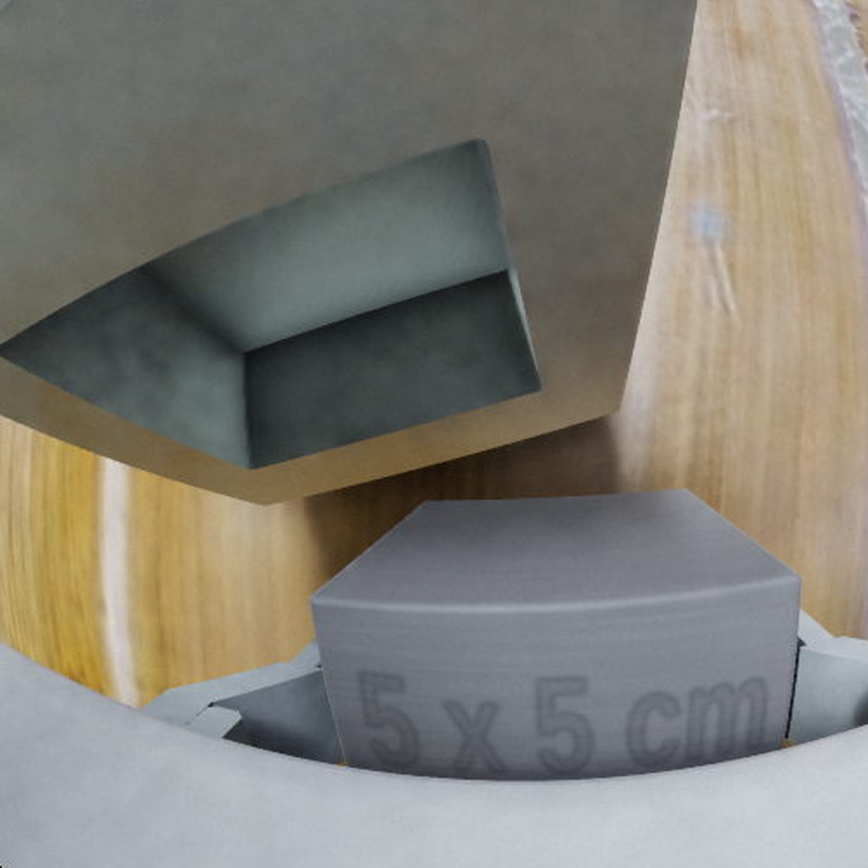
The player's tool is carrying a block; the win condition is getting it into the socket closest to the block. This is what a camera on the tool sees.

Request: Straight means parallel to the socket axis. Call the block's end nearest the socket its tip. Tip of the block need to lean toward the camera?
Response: No
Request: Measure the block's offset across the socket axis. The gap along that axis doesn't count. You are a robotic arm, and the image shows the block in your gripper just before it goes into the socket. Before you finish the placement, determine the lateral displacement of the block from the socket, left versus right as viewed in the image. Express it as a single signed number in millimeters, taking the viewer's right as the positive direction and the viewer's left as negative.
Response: +28.8 mm
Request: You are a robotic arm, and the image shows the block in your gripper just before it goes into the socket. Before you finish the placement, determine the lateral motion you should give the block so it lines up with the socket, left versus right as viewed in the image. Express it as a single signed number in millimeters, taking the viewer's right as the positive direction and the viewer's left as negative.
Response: -28.8 mm
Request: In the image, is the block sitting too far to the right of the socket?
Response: Yes
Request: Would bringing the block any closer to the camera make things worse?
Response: No
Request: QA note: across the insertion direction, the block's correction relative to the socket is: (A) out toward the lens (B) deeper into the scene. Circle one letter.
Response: A
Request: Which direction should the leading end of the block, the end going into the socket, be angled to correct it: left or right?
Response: left
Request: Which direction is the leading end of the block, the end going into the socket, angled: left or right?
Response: right
